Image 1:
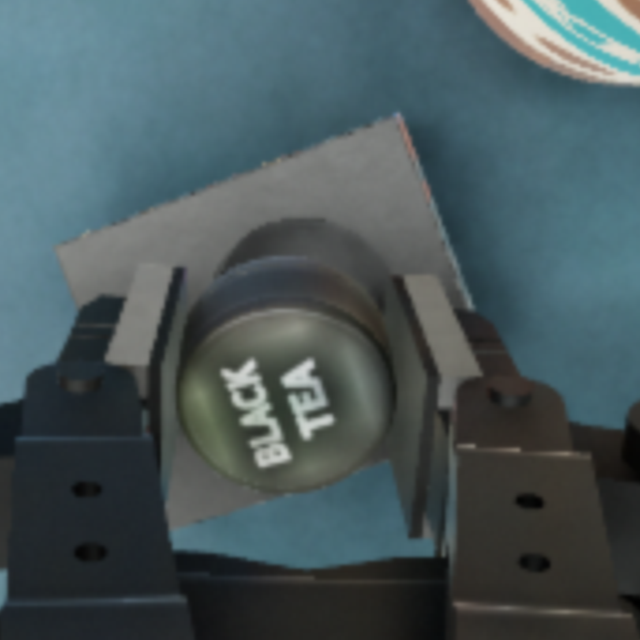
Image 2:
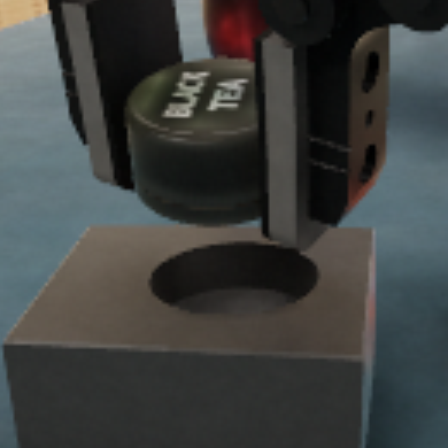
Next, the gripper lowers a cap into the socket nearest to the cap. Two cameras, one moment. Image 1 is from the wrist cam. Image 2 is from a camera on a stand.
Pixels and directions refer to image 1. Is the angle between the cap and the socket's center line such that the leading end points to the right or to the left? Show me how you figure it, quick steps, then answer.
Leading end at [285, 353]
10 mm back along its center line: [285, 384]
If it were straight, that would be at [276, 369]
The difference has a component of 9.3 px to the right
At about 7.35 px/mm, that's 9.3 / 7.35 = 1.3 mm
Its rear end leans asin(1.3 / 10) = 7° that way, so its leading end points to the left
Answer: Left
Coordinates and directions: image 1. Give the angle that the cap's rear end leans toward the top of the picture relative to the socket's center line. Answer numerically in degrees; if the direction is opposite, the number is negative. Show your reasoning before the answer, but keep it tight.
Leading end at [285, 353]
10 mm back along its center line: [285, 384]
If it were straight, that would be at [276, 369]
The difference has a component of 15.0 px toward the bottom of the picture
At about 7.16 px/mm, that's 15.0 / 7.16 = 2.1 mm
Its rear end leans asin(2.1 / 10) = 12° that way, so its leading end points toward the top of the picture
Answer: -12
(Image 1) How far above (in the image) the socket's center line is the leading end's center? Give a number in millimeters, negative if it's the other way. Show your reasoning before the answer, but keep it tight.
Leading end at [285, 353], socket at [302, 315]
Gap along the axis ≈ 19.5 mm
Pushed straight in, it lands at [299, 325]
Its miss has a component of 10.7 px toward the bottom of the picture
Scale that way ≈ 6.11 px/mm
Offset = 10.7 / 6.11 = 1.8 mm
Answer: -1.8
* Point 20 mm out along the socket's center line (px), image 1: [287, 341]
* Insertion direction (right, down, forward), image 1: [0.12, -0.02, 0.99]
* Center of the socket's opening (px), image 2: [233, 276]
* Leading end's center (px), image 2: [219, 176]
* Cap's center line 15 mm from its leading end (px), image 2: [211, 100]
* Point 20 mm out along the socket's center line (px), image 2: [226, 171]
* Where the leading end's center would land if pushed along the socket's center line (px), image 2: [226, 279]
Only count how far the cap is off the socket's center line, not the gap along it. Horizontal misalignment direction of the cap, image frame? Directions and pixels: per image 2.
left
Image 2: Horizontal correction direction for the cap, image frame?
right
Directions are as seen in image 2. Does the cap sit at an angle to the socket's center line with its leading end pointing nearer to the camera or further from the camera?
Further
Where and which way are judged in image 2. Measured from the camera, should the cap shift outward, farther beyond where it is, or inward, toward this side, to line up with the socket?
Outward
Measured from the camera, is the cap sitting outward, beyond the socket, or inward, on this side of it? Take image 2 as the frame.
Inward
